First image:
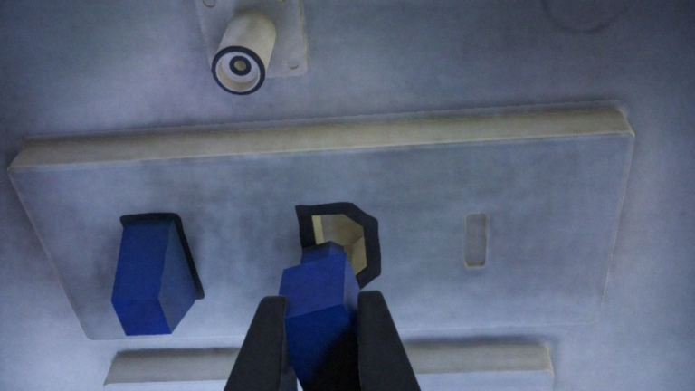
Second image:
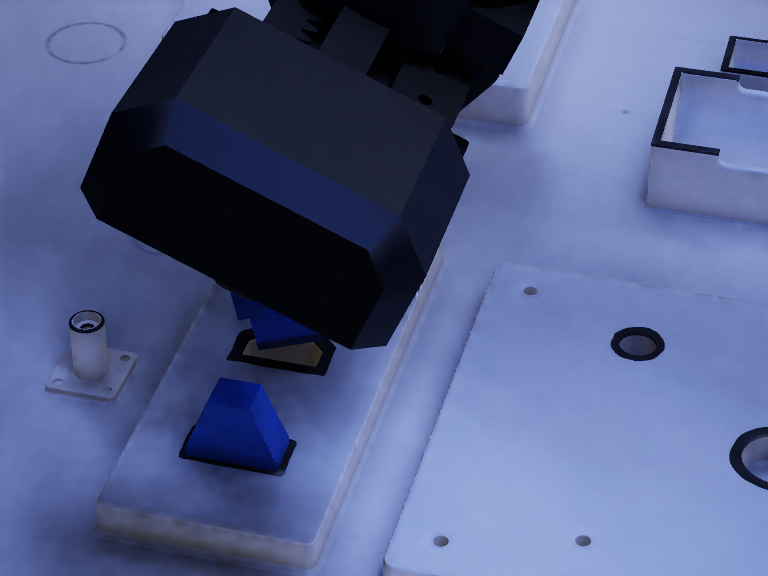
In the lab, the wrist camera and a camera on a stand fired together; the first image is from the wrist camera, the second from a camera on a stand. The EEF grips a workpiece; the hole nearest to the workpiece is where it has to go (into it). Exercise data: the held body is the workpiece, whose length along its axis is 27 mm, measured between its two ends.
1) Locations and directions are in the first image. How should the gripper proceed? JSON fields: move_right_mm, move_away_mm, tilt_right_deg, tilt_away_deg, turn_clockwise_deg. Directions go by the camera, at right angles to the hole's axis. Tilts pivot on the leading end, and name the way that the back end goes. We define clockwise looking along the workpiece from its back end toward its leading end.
{"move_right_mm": 0.5, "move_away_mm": -2.9, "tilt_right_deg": 0, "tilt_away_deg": 13, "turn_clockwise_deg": 0}
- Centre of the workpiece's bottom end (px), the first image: (335, 278)
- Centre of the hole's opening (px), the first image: (339, 250)
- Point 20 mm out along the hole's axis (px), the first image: (334, 324)
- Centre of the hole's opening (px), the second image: (285, 348)
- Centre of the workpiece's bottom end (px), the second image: (294, 335)
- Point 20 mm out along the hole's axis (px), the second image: (282, 280)
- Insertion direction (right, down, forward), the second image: [0.00, 0.79, 0.61]
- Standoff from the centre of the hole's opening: 5.2 mm
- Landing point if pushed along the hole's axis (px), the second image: (295, 352)
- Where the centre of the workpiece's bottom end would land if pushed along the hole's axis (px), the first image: (336, 260)
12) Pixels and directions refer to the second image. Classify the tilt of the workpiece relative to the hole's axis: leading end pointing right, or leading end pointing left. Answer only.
Right
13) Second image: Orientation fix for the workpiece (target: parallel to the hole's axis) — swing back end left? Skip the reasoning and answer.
No
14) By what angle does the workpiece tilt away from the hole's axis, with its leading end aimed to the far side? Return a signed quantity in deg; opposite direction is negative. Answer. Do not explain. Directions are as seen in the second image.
-5
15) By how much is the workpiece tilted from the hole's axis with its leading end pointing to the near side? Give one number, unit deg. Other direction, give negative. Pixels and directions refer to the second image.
5
